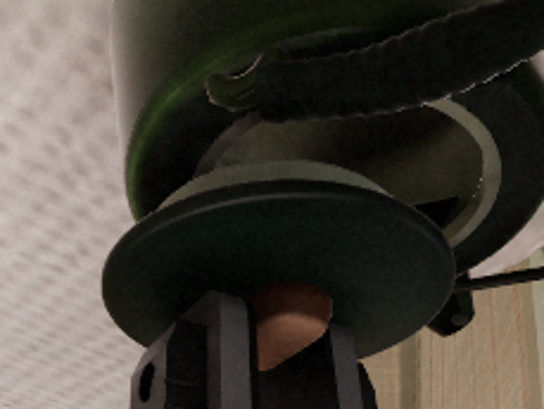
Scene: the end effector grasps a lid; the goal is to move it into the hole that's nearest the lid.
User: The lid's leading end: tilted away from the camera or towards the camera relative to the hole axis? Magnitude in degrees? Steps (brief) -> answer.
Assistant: If it were straight, the lid would be seen about 54° from end-on
It's seen about 56° from end-on
Its rear end leans 56 - 54 = 2° away from the camera, so its leading end points towards the camera
=> towards, 2°
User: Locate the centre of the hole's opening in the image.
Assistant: (348, 201)
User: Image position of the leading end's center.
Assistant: (275, 240)
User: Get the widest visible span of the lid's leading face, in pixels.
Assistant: 258 px
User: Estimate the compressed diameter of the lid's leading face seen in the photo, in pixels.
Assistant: 148 px
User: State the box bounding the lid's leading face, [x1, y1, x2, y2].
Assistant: [146, 155, 403, 304]
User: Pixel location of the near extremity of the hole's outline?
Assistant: (344, 96)
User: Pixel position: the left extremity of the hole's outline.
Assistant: (207, 216)
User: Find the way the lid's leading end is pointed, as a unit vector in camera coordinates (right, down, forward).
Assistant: [-0.06, -0.83, 0.56]
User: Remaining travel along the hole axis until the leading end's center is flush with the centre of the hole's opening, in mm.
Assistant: 7.6 mm
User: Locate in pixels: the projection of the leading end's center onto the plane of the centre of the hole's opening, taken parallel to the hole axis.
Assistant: (273, 208)
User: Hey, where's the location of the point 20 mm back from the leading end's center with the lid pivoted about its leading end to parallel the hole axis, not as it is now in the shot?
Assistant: (282, 337)
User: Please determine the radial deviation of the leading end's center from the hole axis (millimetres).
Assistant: 14.3 mm
